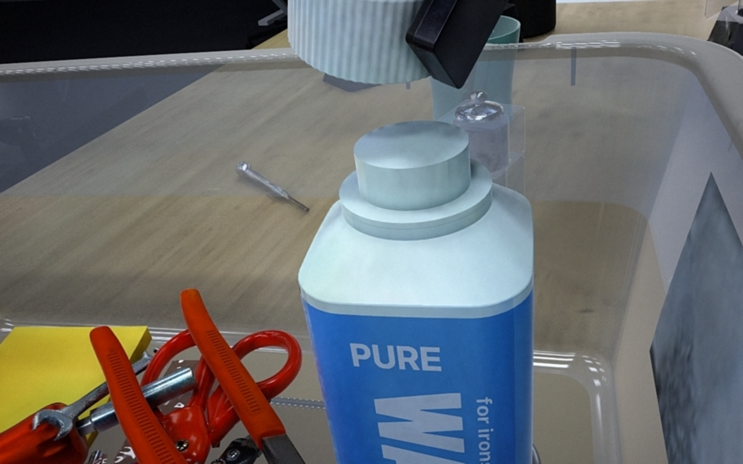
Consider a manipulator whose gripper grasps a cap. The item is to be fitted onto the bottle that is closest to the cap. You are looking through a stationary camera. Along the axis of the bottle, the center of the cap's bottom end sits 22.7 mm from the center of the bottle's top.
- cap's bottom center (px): (372, 39)
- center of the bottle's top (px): (410, 142)
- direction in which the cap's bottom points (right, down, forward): [-0.08, 0.71, 0.70]
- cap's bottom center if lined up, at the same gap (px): (401, 50)
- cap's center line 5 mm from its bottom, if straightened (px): (370, 18)
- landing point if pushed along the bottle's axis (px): (382, 126)

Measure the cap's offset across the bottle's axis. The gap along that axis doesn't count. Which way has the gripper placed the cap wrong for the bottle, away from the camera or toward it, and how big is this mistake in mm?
Away from the camera, 12.3 mm.

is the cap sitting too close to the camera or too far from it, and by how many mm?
too far from the camera, 12.3 mm

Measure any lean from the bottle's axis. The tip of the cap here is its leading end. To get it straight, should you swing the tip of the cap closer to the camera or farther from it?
closer

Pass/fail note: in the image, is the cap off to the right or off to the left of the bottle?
Off to the left

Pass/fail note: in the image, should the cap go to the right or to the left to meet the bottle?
To the right

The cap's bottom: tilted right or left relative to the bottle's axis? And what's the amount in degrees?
left, 11 degrees

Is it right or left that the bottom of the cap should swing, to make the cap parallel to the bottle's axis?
right
